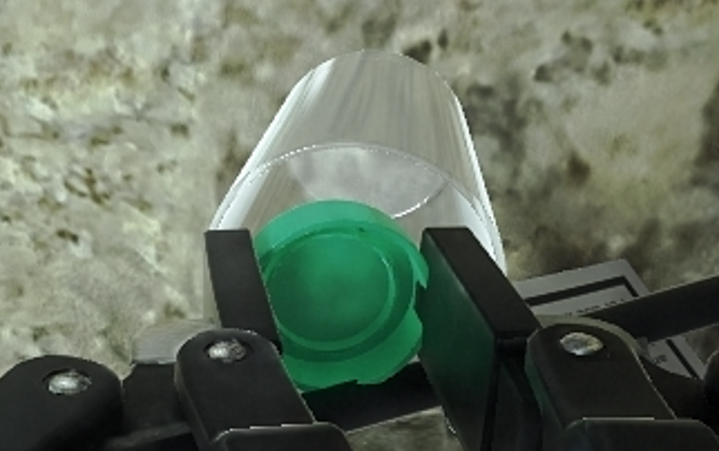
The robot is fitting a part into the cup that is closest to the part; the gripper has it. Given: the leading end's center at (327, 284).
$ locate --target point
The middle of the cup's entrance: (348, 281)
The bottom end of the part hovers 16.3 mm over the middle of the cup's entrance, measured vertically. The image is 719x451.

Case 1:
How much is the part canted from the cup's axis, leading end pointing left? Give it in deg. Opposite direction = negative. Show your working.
Leading end at (327, 284)
10 mm back along its center line: (338, 312)
If it were straight, that would be at (321, 314)
The difference has a component of 16.0 px right
At about 6.66 px/mm, that's 16.0 / 6.66 = 2.4 mm
Its back end leans asin(2.4 / 10) = 14° that way, so its leading end points left
Answer: 14
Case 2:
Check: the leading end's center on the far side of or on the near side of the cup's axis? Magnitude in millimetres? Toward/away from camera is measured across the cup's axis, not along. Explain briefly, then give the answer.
Leading end at (327, 284), cup at (348, 281)
Gap along the axis ≈ 16.3 mm
Pushed straight in, it lands at (335, 242)
Its miss has a component of 36.6 px to the near side
Scale that way ≈ 5.1 px/mm
Offset = 36.6 / 5.1 = 7.2 mm
Answer: 7.2 mm to the near side
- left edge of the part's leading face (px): (234, 277)
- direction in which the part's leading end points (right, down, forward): [0.01, -0.38, 0.92]
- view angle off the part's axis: 27 deg
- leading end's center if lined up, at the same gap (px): (341, 326)
